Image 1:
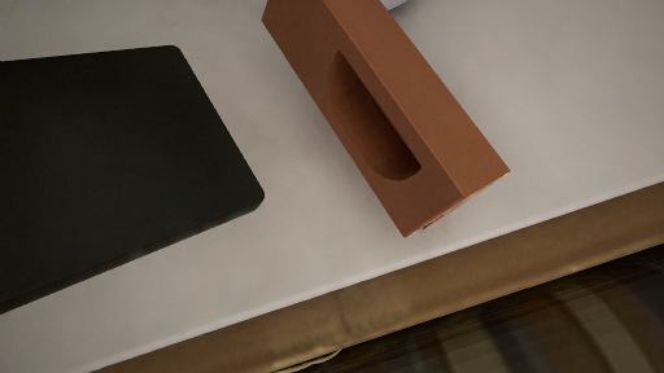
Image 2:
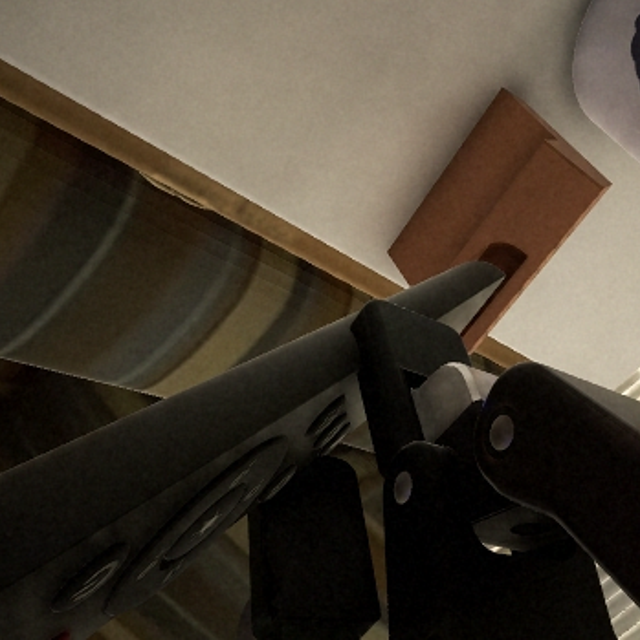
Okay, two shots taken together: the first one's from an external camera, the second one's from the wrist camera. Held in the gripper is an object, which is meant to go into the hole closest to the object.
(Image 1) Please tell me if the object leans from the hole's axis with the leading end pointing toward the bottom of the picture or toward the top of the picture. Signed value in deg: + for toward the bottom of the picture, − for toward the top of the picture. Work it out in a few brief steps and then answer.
Leading end at (214, 135)
30 mm back along its center line: (40, 180)
If it were straight, that would be at (39, 177)
The difference has a component of 3.6 px toward the bottom of the picture
At about 6.47 px/mm, that's 3.6 / 6.47 = 0.6 mm
Its rear end leans asin(0.6 / 30) = 1° that way, so its leading end points toward the top of the picture
So: -1
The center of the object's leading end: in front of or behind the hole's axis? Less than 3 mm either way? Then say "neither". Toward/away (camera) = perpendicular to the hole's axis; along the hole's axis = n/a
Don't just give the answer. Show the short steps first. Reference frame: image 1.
Image 1: leading end at (214, 135), hole at (364, 123)
Image 2: leading end at (452, 307), hole at (477, 284)
Let g be the gap along the axis, d the offset away from image 1's camera, and s the offset downward in image 1
s ≈ -6.1 mm
In image 1 it looks 30.0 mm out along the axis: 0.71 g + 0.7 d + 0.03 s = 30.0
In image 2 it looks 1.6 mm across the axis (down is positive): -0.98 d - 0.18 s = 1.6
Solving: g = 43.0 mm, d = -0.5 mm
So: neither
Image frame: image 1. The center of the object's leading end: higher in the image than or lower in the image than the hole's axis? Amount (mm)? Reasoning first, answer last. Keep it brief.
Leading end at (214, 135), hole at (364, 123)
Gap along the axis ≈ 42.7 mm
Pushed straight in, it lands at (360, 101)
Its miss has a component of 22.6 px toward the top of the picture
Scale that way ≈ 3.7 px/mm
Offset = 22.6 / 3.7 = 6.1 mm
So: 6.1 mm higher
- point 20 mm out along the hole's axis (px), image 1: (307, 140)
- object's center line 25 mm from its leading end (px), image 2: (417, 328)
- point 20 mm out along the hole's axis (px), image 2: (459, 296)
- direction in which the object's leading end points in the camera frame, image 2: [0.35, -0.22, 0.91]
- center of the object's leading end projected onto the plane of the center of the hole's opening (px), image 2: (493, 279)
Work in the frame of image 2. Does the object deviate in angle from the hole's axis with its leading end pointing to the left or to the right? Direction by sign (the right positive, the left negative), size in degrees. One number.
1
